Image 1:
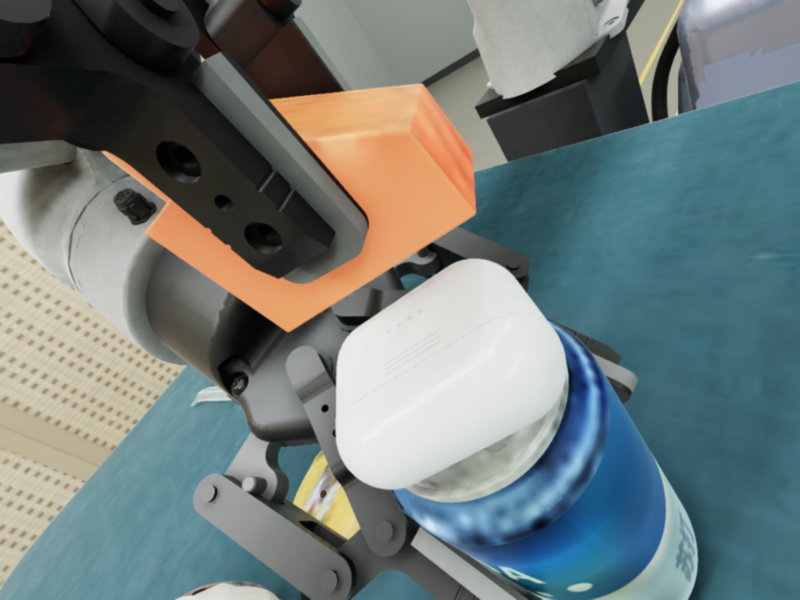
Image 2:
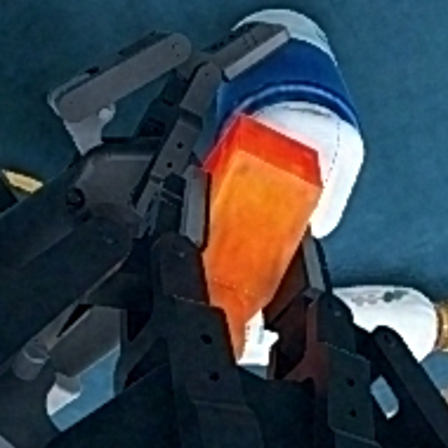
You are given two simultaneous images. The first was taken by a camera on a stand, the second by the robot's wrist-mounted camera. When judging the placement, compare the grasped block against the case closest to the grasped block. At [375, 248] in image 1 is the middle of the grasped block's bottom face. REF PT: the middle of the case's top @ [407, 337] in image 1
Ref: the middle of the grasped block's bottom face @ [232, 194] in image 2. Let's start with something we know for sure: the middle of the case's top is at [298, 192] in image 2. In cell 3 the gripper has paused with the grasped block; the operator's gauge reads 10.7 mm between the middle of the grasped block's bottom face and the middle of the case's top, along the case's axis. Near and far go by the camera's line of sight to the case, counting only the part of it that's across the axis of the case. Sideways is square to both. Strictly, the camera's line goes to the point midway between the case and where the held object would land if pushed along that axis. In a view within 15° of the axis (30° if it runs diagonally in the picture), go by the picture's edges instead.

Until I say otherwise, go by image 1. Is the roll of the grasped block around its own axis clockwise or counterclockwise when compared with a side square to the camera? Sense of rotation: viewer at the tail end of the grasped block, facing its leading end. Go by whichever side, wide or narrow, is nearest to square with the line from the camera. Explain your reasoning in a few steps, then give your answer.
Across its leading end, its midline runs from [304, 297] to [475, 179]
Square to the camera, that would run from [296, 332] to [457, 161]
So it's rolled about 32° clockwise
So: clockwise

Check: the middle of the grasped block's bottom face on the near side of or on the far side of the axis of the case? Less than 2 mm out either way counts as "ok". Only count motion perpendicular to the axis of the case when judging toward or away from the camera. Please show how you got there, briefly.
Image 1: leading end at [375, 248], case at [407, 337]
Image 2: leading end at [232, 194], case at [298, 192]
Let g be the gap along the axis, d the offset away from image 1's camera, and s the offset to the right in image 1
s ≈ 8.9 mm
In image 1 it looks 22.5 mm out along the axis: 0.8 g + 0.59 d - 0.04 s = 22.5
In image 2 it looks -22.2 mm across the axis (right is positive): -0.99 d + 0.17 s = -22.2
Solving: g = 10.9 mm, d = 24.0 mm
So: far side

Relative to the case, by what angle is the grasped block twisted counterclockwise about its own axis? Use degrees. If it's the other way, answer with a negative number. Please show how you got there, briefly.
Across its leading end, its midline runs from [304, 297] to [475, 179]
Matched to the case, that would run from [297, 316] to [469, 165]
So it's rolled about 17° clockwise
So: -17

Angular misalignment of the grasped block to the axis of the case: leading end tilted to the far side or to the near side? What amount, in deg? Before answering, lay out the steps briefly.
Leading end at [375, 248]
10 mm back along its center line: [348, 221]
If it were straight, that would be at [350, 219]
The difference has a component of 0.7 px to the far side
At about 1.25 px/mm, that's 0.7 / 1.25 = 0.6 mm
Its tail end leans asin(0.6 / 10) = 3° that way, so its leading end points to the near side
So: 3° to the near side

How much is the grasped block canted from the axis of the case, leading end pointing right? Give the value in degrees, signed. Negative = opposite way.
5

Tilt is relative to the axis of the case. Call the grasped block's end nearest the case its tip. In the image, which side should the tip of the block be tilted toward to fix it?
Left
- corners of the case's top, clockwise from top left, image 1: [337, 336], [465, 250], [520, 339], [336, 446]
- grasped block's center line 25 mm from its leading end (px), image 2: [230, 245]
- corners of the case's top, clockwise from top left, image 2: [268, 137], [359, 153], [325, 240], [240, 228]
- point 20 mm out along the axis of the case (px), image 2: [305, 225]
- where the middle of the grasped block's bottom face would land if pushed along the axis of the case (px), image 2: [231, 177]
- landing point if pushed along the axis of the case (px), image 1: [399, 275]
